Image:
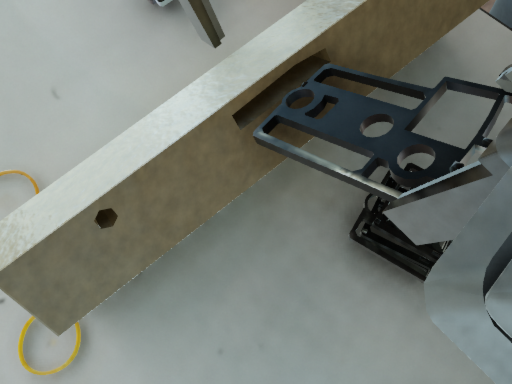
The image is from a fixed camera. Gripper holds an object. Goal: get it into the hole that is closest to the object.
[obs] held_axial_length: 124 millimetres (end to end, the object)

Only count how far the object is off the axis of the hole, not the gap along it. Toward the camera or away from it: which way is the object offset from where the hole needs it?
Toward
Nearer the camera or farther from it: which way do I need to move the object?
Farther from it.
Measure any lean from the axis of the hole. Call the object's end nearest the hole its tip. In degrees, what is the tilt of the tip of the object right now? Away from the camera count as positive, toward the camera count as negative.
-12°
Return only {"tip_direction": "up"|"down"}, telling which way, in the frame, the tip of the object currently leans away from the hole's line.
{"tip_direction": "down"}
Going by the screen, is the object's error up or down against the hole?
The error is down on the screen.
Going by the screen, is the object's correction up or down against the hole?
The correction is up on the screen.
